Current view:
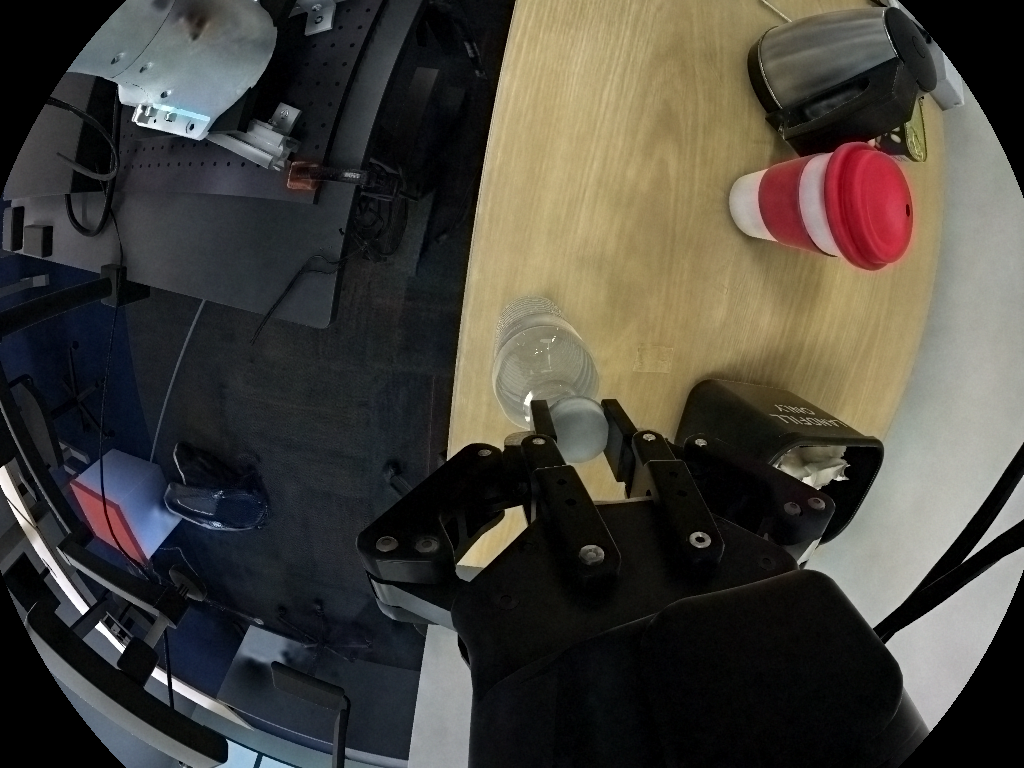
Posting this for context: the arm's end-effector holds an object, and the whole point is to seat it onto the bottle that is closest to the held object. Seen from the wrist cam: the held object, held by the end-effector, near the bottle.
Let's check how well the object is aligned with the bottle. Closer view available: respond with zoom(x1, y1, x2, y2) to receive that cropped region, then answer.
zoom(480, 330, 630, 480)
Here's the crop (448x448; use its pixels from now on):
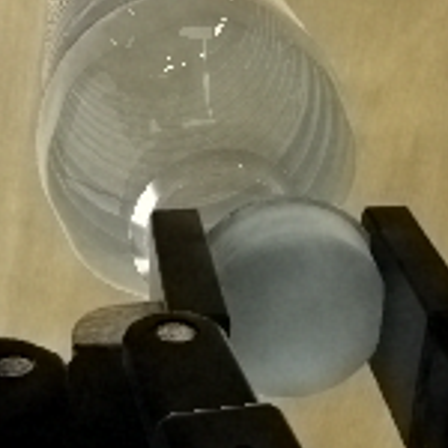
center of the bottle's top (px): [222, 243]
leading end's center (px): [283, 282]
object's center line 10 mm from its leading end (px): [294, 315]
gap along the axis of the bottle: 19.5 mm
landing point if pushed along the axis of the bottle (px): [263, 227]
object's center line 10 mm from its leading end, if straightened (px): [294, 315]
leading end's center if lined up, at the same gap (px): [237, 300]
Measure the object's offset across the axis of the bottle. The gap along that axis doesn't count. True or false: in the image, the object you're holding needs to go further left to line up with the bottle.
True
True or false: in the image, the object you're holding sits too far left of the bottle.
False
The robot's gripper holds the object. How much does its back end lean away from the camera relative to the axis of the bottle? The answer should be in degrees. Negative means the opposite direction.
0
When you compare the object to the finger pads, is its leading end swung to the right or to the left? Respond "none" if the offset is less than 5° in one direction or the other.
none
